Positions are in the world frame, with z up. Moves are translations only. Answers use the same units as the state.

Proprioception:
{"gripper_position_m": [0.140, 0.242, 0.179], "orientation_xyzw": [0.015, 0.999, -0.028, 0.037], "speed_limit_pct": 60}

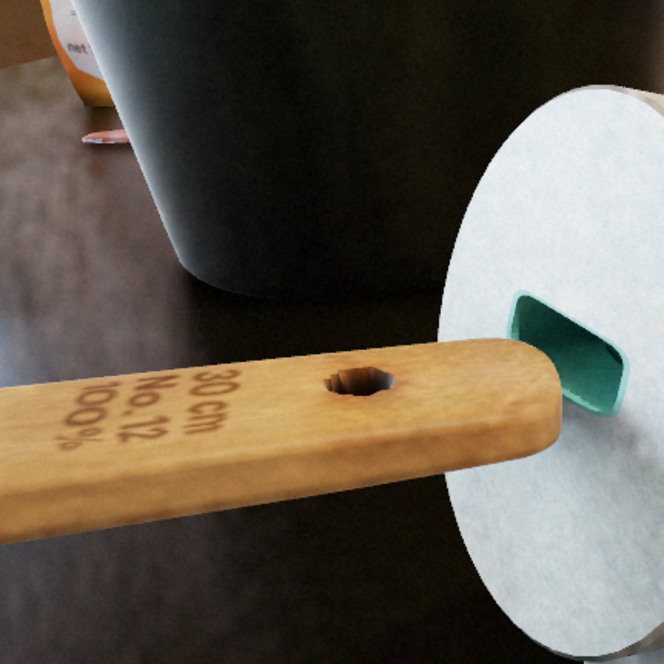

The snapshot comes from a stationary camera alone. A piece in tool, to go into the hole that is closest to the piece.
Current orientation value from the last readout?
[0.015, 0.999, -0.028, 0.037]
